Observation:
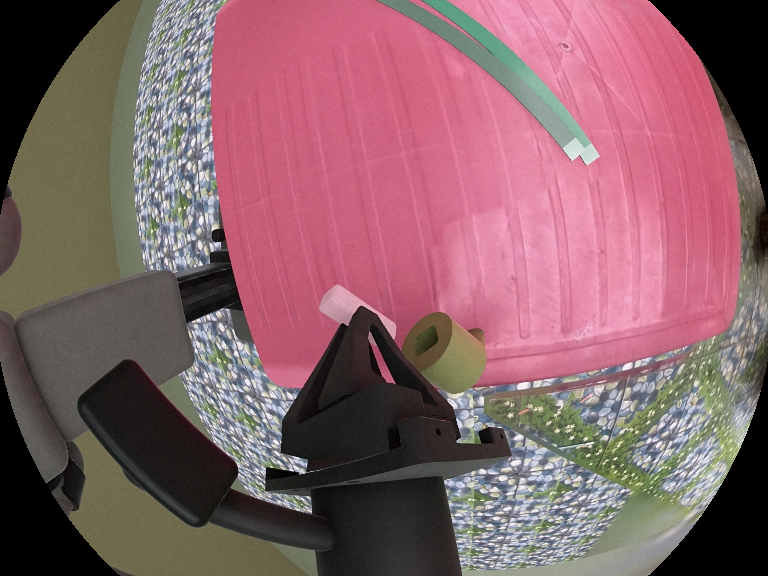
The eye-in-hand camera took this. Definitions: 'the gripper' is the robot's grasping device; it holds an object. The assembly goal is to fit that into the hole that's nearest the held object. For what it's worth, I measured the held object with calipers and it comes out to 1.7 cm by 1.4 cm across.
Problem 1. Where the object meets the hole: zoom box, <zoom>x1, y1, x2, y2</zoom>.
<zoom>280, 240, 460, 420</zoom>
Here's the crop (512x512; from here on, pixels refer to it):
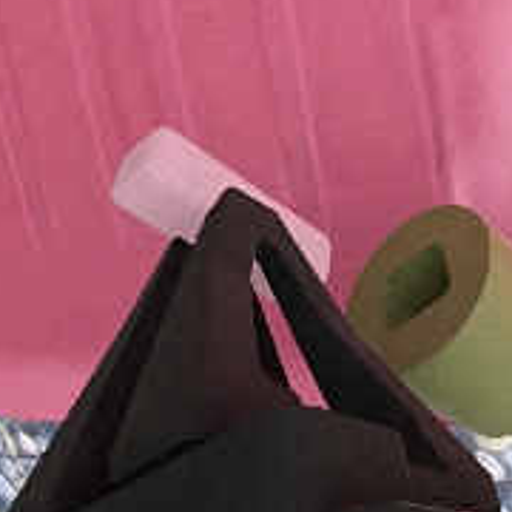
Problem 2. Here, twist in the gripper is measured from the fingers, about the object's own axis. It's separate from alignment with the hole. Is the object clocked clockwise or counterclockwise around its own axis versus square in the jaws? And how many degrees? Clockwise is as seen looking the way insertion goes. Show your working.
Across its leading end, its midline runs from (306, 298) to (311, 253)
Square in the fingers, that would run from (309, 296) to (308, 255)
So it's rolled about 9° clockwise
Final answer: Clockwise, 9 deg
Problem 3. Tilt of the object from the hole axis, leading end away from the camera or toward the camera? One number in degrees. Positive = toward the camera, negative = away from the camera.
-1
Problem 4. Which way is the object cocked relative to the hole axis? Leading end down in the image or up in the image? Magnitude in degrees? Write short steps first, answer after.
Leading end at (309, 275)
50 mm back along its center line: (133, 159)
If it were straight, that would be at (134, 156)
The difference has a component of 2.6 px down in the image
At about 4.84 px/mm, that's 2.6 / 4.84 = 0.5 mm
Its tail end leans asin(0.5 / 50) = 1° that way, so its leading end points up in the image
Final answer: Up, 1 deg
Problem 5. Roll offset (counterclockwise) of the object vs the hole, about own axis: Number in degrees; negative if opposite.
-12
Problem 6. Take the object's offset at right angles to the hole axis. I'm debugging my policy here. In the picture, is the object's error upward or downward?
Downward
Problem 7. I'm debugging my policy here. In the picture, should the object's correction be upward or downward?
Upward
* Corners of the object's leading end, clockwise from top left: (288, 266), (335, 239), (331, 284), (282, 310)
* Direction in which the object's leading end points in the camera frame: [0.73, 0.55, 0.41]
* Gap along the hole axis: 26.9 mm
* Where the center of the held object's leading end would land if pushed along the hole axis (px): (386, 325)
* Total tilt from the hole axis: 1 deg
